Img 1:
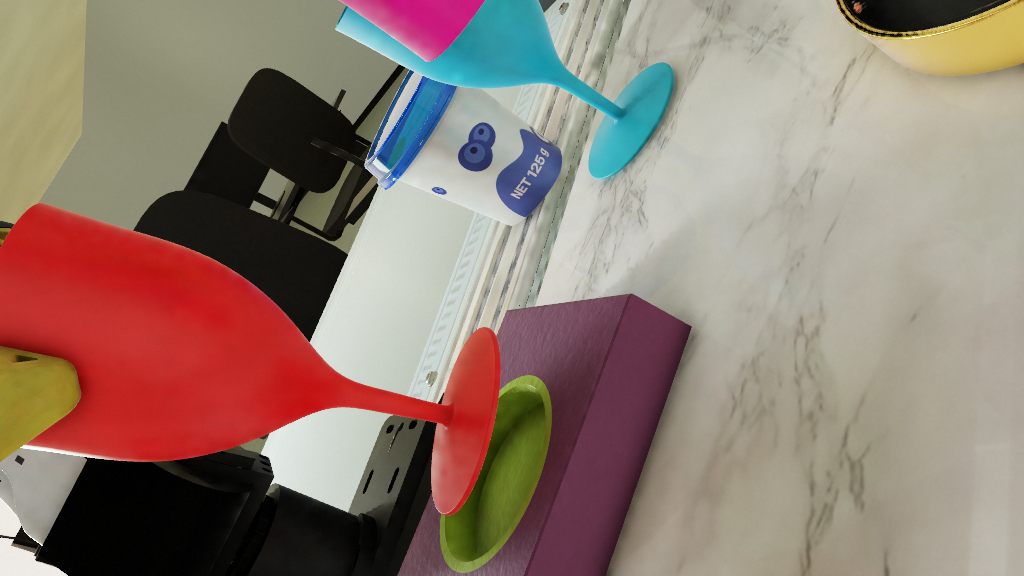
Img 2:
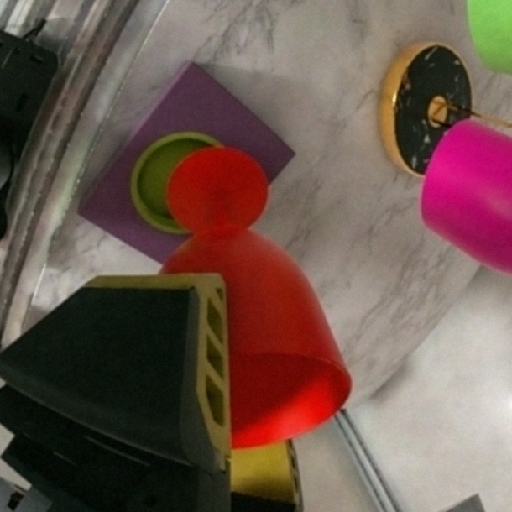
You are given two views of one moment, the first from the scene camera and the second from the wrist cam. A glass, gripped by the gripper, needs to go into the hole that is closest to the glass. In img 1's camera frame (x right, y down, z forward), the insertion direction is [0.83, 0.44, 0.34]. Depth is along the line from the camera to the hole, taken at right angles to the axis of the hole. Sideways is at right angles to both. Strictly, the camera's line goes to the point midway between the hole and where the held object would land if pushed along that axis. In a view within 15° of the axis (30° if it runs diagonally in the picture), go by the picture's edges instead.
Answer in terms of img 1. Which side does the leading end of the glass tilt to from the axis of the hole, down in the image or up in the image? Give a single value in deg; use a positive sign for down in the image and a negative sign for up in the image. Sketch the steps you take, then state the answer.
Leading end at (466, 419)
50 mm back along its center line: (343, 392)
If it were straight, that would be at (354, 369)
The difference has a component of 25.7 px down in the image
At about 2.66 px/mm, that's 25.7 / 2.66 = 9.7 mm
Its back end leans asin(9.7 / 50) = 11° that way, so its leading end points up in the image
Final answer: -11
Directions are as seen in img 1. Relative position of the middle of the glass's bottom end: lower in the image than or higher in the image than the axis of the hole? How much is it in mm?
14.3 mm higher
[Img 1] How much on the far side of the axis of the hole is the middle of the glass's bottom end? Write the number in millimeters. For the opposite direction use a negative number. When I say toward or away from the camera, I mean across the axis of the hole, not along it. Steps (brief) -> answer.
Img 1: leading end at (466, 419), hole at (492, 469)
Img 2: leading end at (217, 195), hole at (185, 185)
Let g be the gap along the axis, d the offset away from img 1's camera, and s the offset downward in img 1
s ≈ -14.3 mm
In img 1 it looks 17.4 mm out along the axis: 0.91 g + 0.41 d + 0.01 s = 17.4
In img 2 it looks 16.2 mm out along the axis: 0.4 g - 0.84 d + 0.37 s = 16.2
Solving: g = 25.4 mm, d = -13.5 mm
Final answer: -13.5
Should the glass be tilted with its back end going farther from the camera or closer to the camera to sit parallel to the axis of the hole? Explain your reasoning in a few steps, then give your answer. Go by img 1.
If it were straight, the glass would be seen about 69° from end-on
It's seen about 74° from end-on
Its back end leans 74 - 69 = 5° farther from the camera, so its leading end points closer to the camera
Final answer: closer
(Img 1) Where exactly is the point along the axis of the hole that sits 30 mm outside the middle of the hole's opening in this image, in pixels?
(431, 443)
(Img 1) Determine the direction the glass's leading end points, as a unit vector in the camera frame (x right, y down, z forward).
[0.92, 0.25, 0.29]
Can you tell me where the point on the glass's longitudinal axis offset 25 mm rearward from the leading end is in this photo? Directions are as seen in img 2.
(219, 212)
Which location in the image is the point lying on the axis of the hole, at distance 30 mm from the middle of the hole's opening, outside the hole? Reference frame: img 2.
(192, 200)
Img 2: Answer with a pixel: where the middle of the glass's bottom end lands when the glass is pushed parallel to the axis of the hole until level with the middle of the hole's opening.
(209, 182)
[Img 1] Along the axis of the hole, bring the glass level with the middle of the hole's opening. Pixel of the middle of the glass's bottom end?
(518, 443)
